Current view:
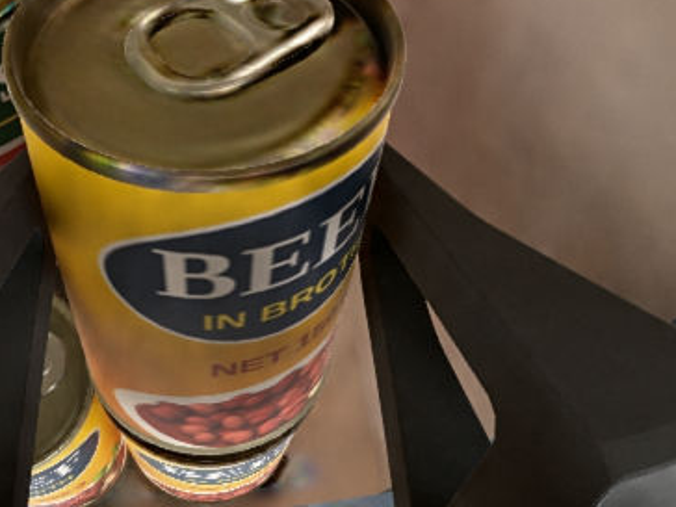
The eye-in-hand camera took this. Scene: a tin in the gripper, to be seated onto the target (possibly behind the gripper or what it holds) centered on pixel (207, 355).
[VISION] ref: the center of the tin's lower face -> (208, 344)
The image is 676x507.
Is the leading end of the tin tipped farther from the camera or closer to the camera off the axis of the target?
Closer

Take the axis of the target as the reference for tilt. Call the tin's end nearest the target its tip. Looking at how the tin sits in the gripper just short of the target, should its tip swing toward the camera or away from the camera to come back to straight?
Its tip should swing 9° away from the camera.

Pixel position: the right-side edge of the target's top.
(325, 351)

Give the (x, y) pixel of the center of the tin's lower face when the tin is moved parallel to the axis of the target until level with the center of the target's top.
(208, 356)

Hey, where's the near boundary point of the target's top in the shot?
(207, 467)

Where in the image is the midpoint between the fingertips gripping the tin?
(205, 168)

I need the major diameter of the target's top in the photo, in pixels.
233

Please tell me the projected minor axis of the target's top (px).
212

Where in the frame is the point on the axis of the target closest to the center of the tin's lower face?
(207, 343)

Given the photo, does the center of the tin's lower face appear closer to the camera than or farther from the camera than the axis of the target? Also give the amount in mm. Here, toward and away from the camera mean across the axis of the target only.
0 mm

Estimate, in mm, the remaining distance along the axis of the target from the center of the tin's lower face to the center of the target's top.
8 mm

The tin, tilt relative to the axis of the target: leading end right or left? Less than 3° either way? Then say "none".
none

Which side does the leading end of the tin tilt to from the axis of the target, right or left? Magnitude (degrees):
0°

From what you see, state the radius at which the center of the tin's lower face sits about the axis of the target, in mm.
0
